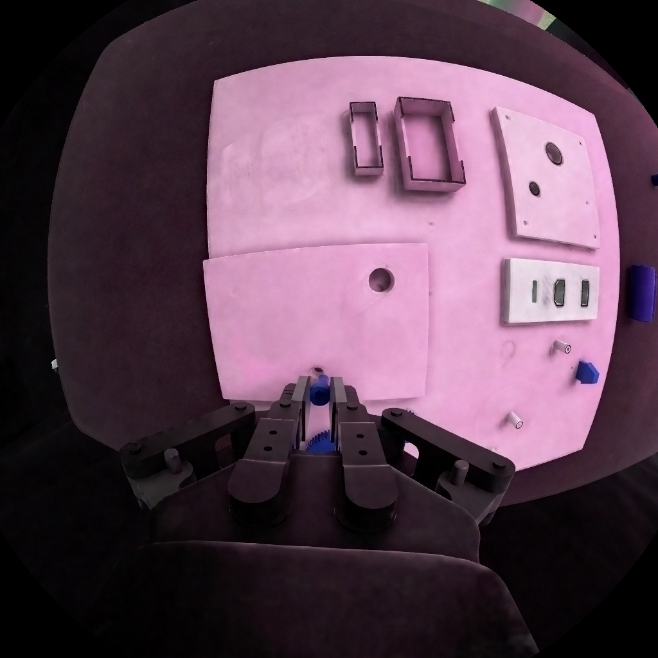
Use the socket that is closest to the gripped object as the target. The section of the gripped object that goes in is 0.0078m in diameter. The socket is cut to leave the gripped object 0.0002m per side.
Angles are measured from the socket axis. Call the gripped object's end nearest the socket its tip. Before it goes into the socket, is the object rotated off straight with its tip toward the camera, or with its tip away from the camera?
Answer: It's rotated with its tip away from the camera.

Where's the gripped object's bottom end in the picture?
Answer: (323, 379)

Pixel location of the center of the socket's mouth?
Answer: (317, 373)

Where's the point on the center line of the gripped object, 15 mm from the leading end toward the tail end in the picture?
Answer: (321, 388)

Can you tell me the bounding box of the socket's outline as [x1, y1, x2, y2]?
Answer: [311, 367, 323, 379]

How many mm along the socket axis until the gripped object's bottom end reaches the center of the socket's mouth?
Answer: 5.3 mm

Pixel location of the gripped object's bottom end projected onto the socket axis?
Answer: (316, 376)

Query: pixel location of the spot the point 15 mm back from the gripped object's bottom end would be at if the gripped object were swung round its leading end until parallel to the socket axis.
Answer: (321, 389)

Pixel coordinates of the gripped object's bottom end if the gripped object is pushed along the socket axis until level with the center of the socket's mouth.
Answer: (324, 376)

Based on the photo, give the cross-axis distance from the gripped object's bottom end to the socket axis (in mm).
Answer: 5.1
